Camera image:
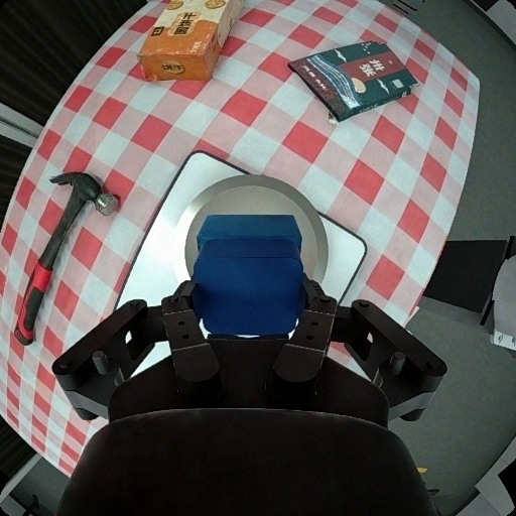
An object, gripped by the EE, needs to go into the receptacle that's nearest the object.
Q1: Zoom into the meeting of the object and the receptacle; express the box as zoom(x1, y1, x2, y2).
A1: zoom(140, 100, 410, 370)
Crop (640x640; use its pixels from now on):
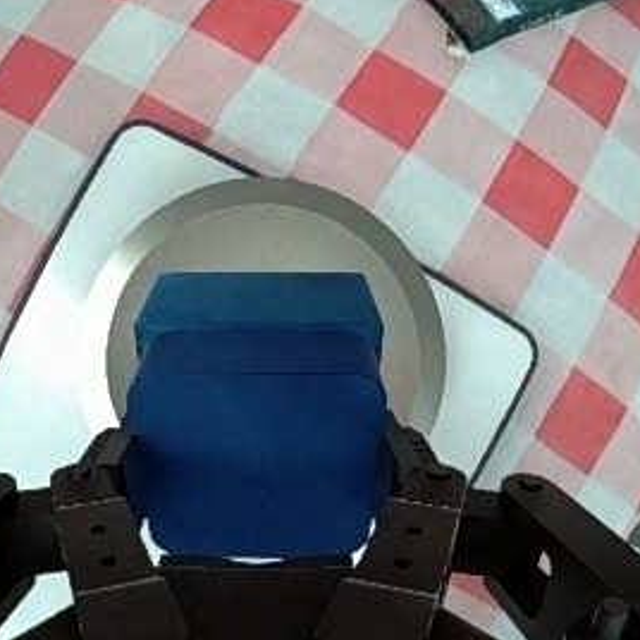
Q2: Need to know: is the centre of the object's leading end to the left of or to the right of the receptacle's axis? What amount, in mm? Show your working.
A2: Leading end at (262, 361), receptacle at (261, 362)
Gap along the axis ≈ 17.2 mm
Pushed straight in, it lands at (262, 360)
Its miss has a component of 0.7 px to the right
Scale that way ≈ 2.8 px/mm
Offset = 0.7 / 2.8 = 0.2 mm
=> 0.2 mm right
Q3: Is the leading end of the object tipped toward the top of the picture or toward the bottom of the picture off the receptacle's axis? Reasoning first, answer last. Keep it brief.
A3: Leading end at (262, 361)
50 mm back along its center line: (258, 457)
If it were straight, that would be at (260, 366)
The difference has a component of 93.0 px toward the bottom of the picture
At about 3.99 px/mm, that's 93.0 / 3.99 = 23.3 mm
Its rear end leans asin(23.3 / 50) = 28° that way, so its leading end points toward the top of the picture
=> up
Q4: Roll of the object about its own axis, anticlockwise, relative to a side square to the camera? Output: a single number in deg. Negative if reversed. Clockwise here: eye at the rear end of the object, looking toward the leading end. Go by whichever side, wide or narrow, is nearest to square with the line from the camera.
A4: +2
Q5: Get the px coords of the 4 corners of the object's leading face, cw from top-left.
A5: (157, 271), (365, 271), (351, 439), (174, 438)
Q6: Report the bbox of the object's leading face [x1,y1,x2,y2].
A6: [157, 271, 365, 439]
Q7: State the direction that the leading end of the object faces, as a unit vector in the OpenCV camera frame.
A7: [-0.01, -0.51, 0.86]
